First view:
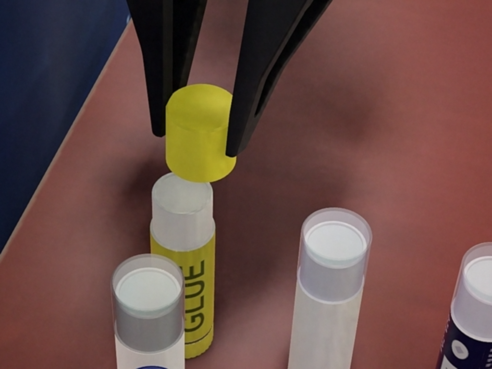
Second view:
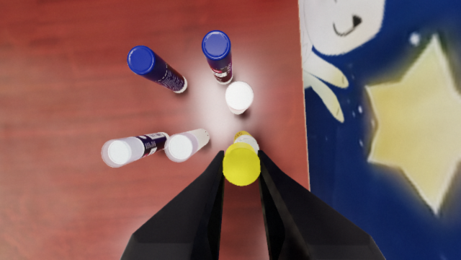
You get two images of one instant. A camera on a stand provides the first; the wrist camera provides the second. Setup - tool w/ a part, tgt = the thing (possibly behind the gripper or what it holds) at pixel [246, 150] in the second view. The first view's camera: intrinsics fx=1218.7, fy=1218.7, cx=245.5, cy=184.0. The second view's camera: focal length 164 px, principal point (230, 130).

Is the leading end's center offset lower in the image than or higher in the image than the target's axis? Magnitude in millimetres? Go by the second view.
2.6 mm lower

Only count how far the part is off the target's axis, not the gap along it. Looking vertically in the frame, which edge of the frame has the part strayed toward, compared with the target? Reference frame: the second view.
The bottom edge

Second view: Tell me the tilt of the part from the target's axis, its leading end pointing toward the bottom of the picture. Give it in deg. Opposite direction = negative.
-1

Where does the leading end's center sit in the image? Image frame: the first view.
(200, 158)

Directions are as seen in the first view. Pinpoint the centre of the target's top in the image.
(182, 191)

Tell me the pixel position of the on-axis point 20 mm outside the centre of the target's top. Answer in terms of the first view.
(182, 153)

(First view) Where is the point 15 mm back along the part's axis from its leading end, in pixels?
(201, 127)

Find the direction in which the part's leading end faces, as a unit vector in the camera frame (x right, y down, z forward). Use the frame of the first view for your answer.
[-0.05, 0.70, 0.71]

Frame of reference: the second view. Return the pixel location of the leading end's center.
(240, 157)

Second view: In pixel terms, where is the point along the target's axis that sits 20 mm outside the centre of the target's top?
(248, 155)

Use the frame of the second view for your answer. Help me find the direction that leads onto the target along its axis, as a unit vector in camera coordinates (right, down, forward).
[0.03, -0.06, 1.00]

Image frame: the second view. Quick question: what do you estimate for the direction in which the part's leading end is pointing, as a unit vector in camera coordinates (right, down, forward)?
[0.04, -0.08, 1.00]

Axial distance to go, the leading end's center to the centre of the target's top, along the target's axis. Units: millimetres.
17.5 mm

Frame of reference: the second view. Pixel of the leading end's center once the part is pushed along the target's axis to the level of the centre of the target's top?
(239, 153)

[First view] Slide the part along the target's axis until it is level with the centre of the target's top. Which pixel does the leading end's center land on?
(200, 191)
